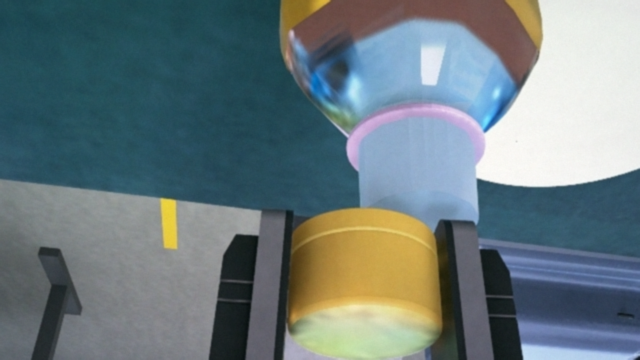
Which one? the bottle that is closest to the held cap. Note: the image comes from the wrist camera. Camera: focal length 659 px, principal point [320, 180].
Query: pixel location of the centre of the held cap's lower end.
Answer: [362, 244]
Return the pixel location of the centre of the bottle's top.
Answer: [419, 220]
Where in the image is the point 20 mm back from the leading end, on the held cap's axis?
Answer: [363, 331]
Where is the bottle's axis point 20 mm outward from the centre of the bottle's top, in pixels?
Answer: [423, 301]
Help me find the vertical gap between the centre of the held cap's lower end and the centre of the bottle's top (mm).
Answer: 8.8 mm
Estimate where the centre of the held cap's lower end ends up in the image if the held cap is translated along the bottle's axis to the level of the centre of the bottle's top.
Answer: [362, 210]
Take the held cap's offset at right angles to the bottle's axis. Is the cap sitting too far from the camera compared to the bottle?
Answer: No
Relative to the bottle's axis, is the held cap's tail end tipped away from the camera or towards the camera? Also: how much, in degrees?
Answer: Towards, 1 deg
